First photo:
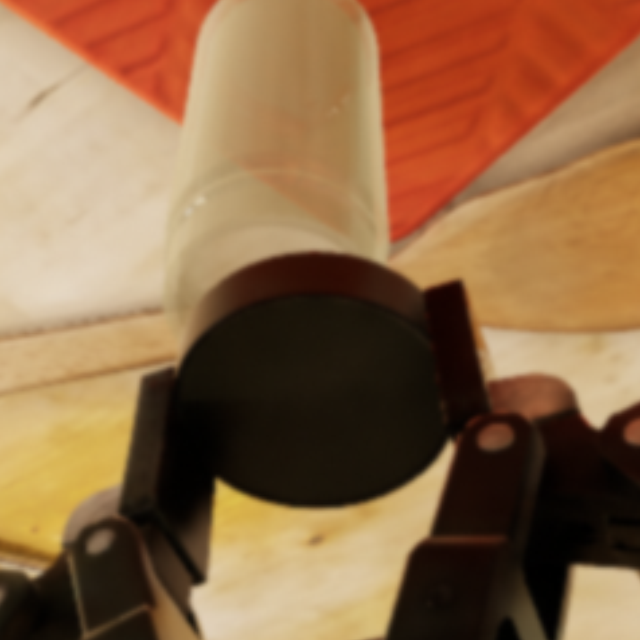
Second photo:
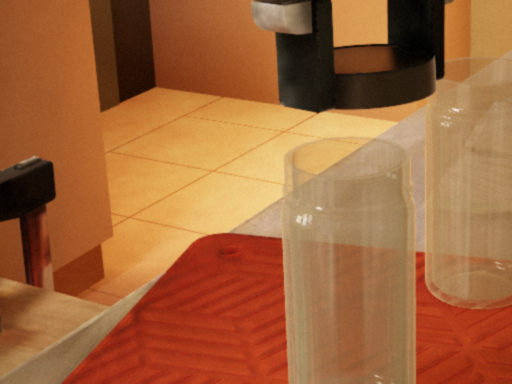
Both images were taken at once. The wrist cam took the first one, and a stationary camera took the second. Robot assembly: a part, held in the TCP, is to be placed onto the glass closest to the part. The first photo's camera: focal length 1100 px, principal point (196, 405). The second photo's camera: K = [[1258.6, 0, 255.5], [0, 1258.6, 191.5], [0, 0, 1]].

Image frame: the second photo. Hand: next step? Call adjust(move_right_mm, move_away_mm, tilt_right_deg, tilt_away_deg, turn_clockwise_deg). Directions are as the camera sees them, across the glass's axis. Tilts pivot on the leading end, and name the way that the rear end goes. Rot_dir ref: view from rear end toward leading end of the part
adjust(-6.3, -6.8, 2, -4, 0)
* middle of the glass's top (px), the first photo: (272, 306)
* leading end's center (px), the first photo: (314, 366)
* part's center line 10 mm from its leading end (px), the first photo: (313, 402)
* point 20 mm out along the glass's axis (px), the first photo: (268, 375)
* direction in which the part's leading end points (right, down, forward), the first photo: [0.09, -0.66, 0.75]
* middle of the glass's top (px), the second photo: (346, 156)
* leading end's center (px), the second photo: (363, 92)
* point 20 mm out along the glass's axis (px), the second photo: (345, 102)
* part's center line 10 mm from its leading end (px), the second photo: (362, 64)
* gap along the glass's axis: 0.0214 m
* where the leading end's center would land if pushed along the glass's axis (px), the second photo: (364, 149)
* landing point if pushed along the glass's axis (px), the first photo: (315, 292)

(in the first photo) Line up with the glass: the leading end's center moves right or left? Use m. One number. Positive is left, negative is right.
0.0084
